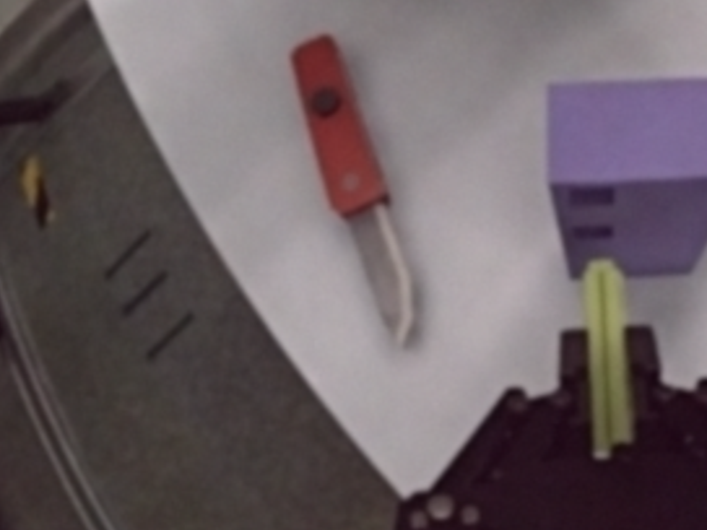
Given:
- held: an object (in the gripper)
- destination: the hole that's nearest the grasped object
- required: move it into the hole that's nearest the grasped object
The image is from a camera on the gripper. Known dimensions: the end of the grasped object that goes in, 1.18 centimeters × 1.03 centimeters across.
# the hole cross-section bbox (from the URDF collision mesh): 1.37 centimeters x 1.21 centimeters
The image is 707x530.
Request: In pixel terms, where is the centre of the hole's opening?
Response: (592, 232)
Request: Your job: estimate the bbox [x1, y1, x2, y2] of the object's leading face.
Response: [587, 259, 616, 267]
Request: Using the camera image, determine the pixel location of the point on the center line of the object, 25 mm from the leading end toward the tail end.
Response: (606, 347)
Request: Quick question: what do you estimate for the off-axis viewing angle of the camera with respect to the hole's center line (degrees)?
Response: 73
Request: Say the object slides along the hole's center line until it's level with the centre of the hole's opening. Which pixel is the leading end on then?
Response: (601, 231)
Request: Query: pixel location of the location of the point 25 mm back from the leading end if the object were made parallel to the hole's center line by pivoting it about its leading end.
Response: (605, 347)
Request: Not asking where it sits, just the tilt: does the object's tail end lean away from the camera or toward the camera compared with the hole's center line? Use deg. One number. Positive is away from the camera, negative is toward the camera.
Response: 1
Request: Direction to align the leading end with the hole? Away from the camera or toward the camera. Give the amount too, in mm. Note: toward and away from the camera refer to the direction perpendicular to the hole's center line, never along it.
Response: Can't tell exactly from this view: probably between 6.0 mm toward and 6.0 mm away. A closer look or another angle would help.
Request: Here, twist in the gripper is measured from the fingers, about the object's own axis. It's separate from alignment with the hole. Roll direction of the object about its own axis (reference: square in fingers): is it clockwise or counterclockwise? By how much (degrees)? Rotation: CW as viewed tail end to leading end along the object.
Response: Hard to tell from this view: somewhere between 14 degrees clockwise and 17 degrees counterclockwise. I'd look again from closer, or from another side.
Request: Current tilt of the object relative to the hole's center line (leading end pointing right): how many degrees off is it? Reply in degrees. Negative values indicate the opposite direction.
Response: -1
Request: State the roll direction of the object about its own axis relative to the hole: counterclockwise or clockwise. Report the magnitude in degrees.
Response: Unclear from this view: somewhere between 3 degrees clockwise and 27 degrees counterclockwise. A closer look or another angle would help.
